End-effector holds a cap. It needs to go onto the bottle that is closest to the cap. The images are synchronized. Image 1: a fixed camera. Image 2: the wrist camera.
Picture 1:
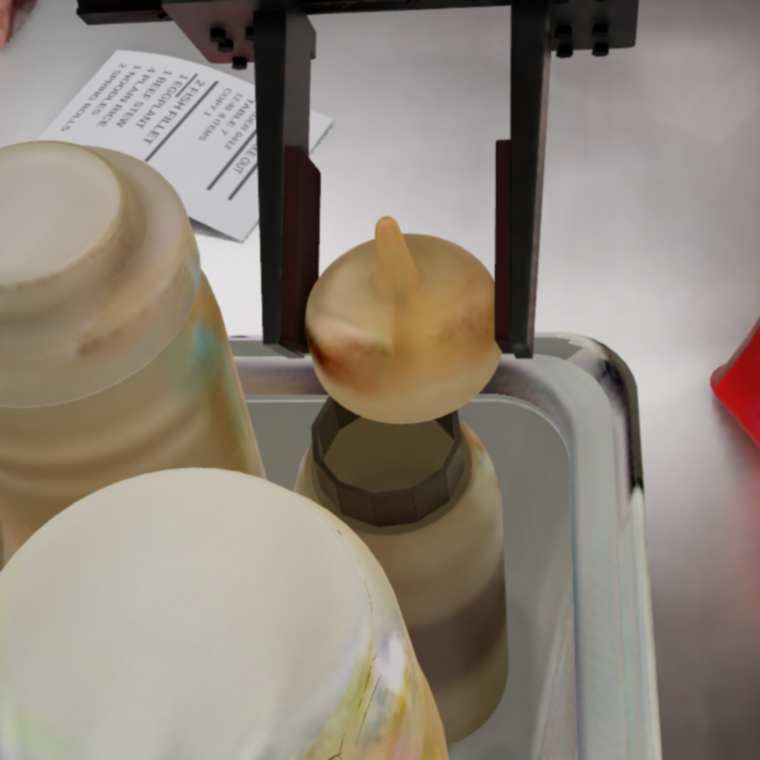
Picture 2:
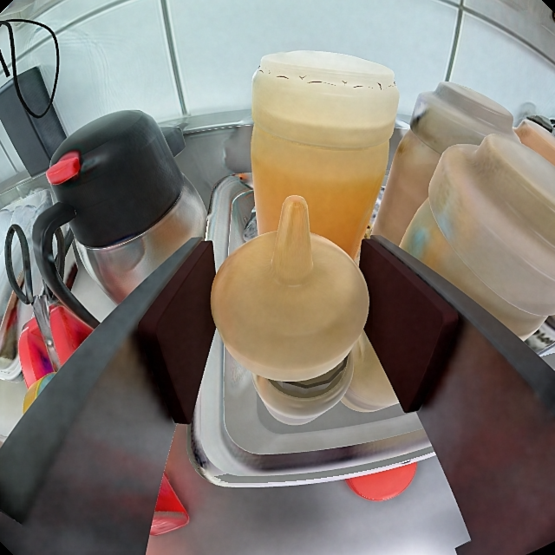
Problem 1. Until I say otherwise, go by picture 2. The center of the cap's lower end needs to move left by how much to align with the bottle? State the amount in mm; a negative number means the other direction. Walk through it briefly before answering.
Leading end at (289, 313), bottle at (306, 344)
Gap along the axis ≈ 32.2 mm
Pushed straight on, it lands at (288, 349)
Its miss has a component of 17.7 px left
Scale that way ≈ 2.44 px/mm
Offset = 17.7 / 2.44 = 7.3 mm
=> -7.3
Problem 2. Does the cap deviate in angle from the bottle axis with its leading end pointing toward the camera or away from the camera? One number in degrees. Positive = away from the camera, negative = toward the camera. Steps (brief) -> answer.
Leading end at (289, 313)
30 mm back along its center line: (293, 242)
If it were straight, that would be at (289, 247)
The difference has a component of 4.7 px away from the camera
At about 3.63 px/mm, that's 4.7 / 3.63 = 1.3 mm
Its tail end leans asin(1.3 / 30) = 2° that way, so its leading end points toward the camera
=> -2
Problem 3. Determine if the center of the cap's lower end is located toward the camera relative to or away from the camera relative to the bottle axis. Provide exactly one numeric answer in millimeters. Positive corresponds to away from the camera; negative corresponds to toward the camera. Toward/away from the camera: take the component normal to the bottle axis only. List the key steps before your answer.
Picture 2: leading end at (289, 313), bottle at (306, 344)
Picture 1: leading end at (407, 345), bottle at (385, 433)
Let g be the gap along the axis, d the offset away from picture 2's camera, and s the offset to the right in picture 2
s ≈ -7.2 mm
In picture 2 it looks 8.1 mm out along the axis: 0.35 g + 0.93 d + 0.09 s = 8.1
In picture 1 it looks 18.3 mm out along the axis: 0.57 g - 0.76 d + 0.31 s = 18.3
Solving: g = 32.3 mm, d = -2.8 mm
=> -2.8
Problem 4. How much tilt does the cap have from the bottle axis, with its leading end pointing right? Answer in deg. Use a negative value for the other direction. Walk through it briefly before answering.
Leading end at (289, 313)
30 mm back along its center line: (293, 242)
If it were straight, that would be at (289, 247)
The difference has a component of 2.7 px right
At about 4.84 px/mm, that's 2.7 / 4.84 = 0.6 mm
Its tail end leans asin(0.6 / 30) = 1° that way, so its leading end points left
=> -1
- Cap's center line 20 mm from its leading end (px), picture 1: (397, 289)
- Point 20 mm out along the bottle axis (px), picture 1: (378, 383)
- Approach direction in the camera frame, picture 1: [0.09, 0.60, 0.79]
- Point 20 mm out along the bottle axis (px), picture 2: (310, 324)
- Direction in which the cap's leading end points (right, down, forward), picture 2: [0.01, 0.60, 0.80]
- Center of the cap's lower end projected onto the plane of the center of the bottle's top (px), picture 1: (417, 428)
